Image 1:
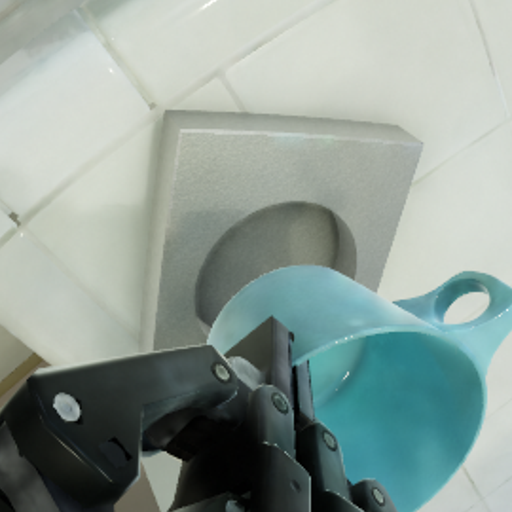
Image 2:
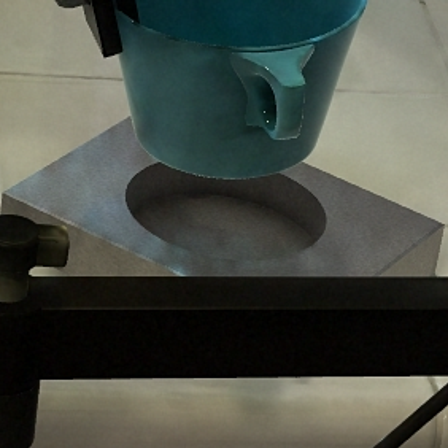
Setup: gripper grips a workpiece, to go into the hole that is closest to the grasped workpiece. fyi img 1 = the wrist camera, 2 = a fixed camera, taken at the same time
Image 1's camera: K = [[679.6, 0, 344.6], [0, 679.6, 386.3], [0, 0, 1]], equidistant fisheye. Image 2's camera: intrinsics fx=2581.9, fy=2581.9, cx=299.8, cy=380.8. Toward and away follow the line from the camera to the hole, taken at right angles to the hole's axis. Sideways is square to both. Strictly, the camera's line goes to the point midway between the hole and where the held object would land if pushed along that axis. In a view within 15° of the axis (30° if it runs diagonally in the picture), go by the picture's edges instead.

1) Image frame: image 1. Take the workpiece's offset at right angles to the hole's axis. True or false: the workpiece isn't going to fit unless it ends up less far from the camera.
False
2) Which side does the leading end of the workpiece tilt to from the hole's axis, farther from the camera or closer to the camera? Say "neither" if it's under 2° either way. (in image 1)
Farther
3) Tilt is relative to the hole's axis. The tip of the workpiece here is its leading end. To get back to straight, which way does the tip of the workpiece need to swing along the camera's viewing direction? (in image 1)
Toward the camera
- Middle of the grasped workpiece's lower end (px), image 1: [287, 342]
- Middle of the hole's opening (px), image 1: [279, 284]
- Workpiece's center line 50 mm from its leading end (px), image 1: [343, 424]
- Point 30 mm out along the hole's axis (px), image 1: [309, 324]
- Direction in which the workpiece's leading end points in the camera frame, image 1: [-0.43, -0.59, 0.69]
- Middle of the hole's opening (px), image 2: [226, 206]
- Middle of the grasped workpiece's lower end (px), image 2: [225, 136]
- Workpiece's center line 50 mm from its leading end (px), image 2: [231, 17]
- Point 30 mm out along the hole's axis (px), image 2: [236, 139]
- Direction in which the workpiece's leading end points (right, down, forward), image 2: [-0.06, 0.81, 0.58]
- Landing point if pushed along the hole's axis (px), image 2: [213, 220]
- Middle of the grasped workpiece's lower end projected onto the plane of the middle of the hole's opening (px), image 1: [252, 290]
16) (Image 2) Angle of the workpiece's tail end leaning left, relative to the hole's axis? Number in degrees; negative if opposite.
5
